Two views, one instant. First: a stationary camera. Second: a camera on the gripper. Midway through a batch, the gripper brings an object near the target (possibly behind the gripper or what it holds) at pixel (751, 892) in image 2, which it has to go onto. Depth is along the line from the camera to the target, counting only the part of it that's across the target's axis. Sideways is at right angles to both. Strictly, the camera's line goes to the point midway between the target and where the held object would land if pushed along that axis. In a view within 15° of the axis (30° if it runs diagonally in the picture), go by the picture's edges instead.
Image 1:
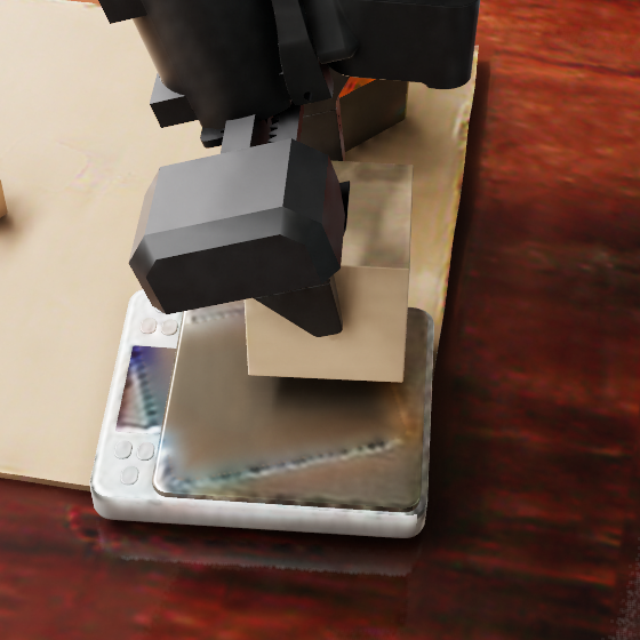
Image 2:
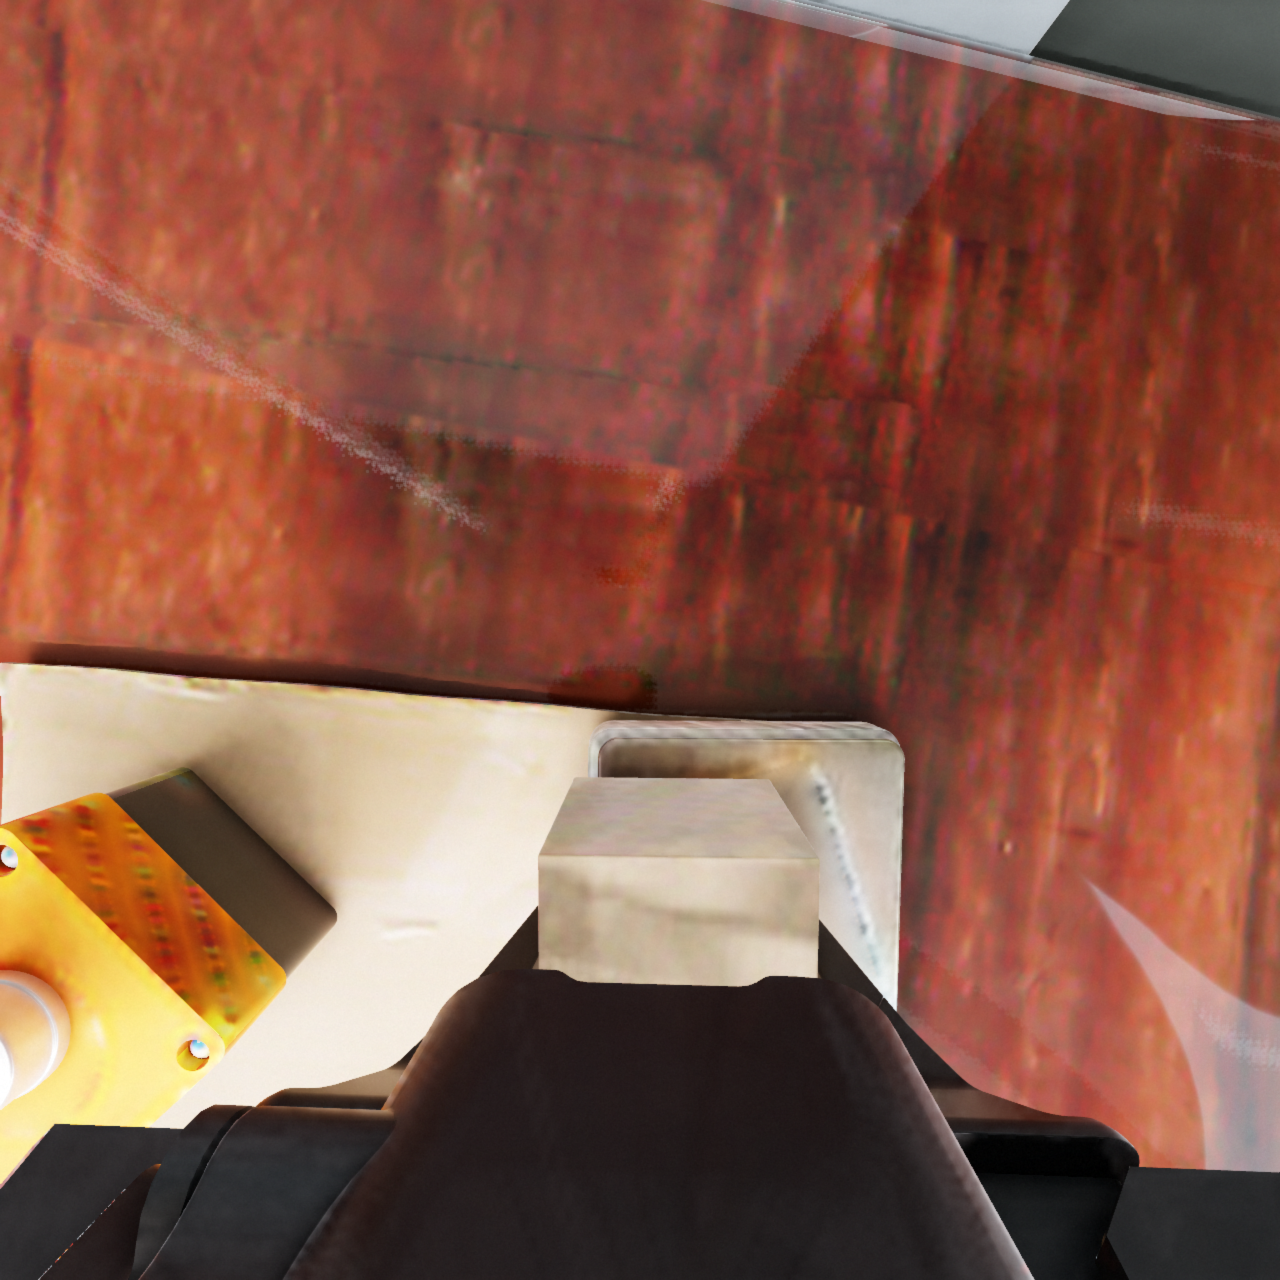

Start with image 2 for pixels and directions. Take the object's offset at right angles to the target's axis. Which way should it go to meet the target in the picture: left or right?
Right
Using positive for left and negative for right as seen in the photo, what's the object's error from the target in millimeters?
+21.4 mm
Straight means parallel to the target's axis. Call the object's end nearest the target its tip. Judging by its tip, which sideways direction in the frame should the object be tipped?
Left
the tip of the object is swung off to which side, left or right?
right
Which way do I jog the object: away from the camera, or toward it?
away
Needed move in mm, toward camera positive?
-20.1 mm
